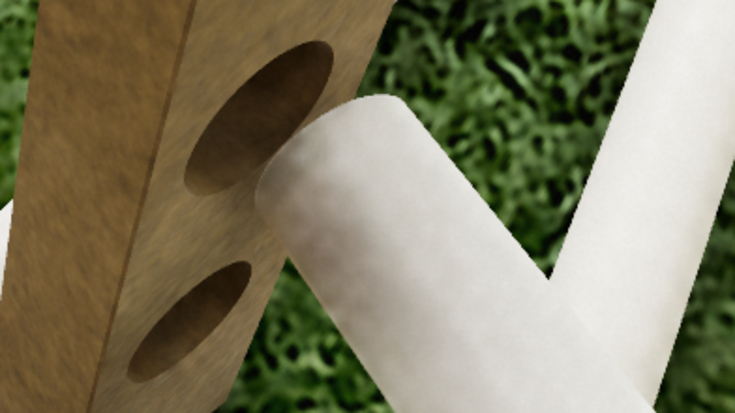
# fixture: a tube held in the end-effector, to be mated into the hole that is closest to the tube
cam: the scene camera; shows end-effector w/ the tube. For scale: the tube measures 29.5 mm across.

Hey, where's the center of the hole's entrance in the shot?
[260, 120]

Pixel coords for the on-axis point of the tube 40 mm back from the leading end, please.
[480, 357]

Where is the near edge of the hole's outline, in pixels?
[232, 94]

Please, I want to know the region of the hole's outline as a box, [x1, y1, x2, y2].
[183, 40, 333, 196]

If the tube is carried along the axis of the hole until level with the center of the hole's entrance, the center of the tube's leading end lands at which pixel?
[305, 134]

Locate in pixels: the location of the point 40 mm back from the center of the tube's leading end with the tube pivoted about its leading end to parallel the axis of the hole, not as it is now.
[518, 333]

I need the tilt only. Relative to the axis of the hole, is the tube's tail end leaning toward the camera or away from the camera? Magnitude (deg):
Toward, 8.8°

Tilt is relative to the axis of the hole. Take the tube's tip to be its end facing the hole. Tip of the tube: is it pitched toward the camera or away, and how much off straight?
Away, 8.8°

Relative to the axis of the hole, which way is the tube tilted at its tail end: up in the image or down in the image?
Down

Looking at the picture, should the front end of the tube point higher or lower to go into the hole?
lower

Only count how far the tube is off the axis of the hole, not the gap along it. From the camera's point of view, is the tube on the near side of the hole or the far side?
The far side.

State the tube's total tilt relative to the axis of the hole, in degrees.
12.7°
